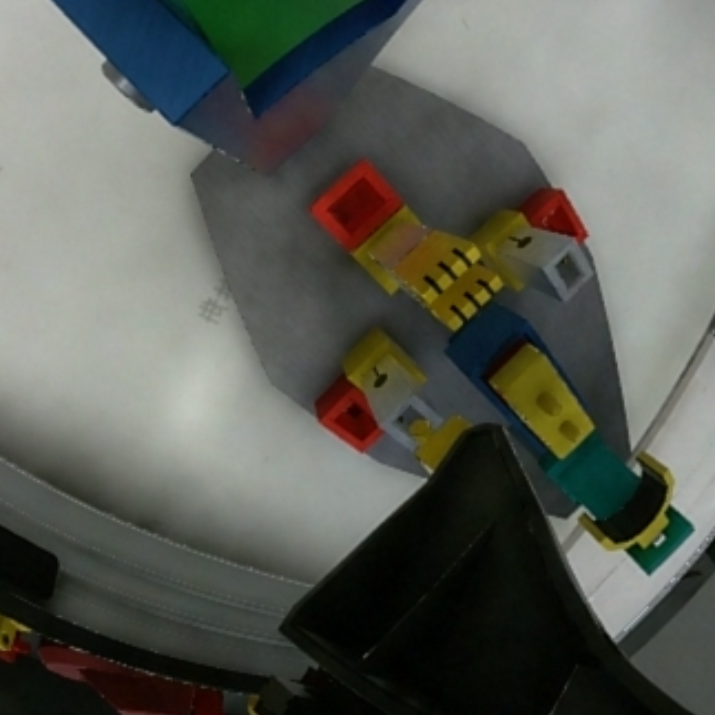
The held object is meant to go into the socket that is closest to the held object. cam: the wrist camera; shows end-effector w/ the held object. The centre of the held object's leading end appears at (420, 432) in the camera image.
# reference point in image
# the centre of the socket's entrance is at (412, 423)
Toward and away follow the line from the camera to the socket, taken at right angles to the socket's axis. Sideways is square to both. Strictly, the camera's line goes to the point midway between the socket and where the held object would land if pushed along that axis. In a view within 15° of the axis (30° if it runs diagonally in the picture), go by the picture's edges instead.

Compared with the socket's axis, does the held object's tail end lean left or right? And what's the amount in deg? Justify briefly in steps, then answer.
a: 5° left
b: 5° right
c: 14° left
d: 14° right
Leading end at (420, 432)
10 mm back along its center line: (434, 442)
If it were straight, that would be at (428, 446)
The difference has a component of 6.7 px right
At about 2.65 px/mm, that's 6.7 / 2.65 = 2.5 mm
Its tail end leans asin(2.5 / 10) = 14° that way, so its leading end points left
=> d
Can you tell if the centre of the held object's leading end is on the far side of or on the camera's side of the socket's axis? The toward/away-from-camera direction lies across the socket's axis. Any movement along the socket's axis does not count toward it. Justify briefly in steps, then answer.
Leading end at (420, 432), socket at (412, 423)
Gap along the axis ≈ 14.4 mm
Pushed straight in, it lands at (409, 414)
Its miss has a component of 9.6 px towards the camera
Scale that way ≈ 1.89 px/mm
Offset = 9.6 / 1.89 = 5.1 mm
=> camera's side
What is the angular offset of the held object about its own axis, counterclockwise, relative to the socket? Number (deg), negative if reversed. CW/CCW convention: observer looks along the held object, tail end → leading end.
-11
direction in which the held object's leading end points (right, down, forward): [-0.55, -0.24, 0.80]
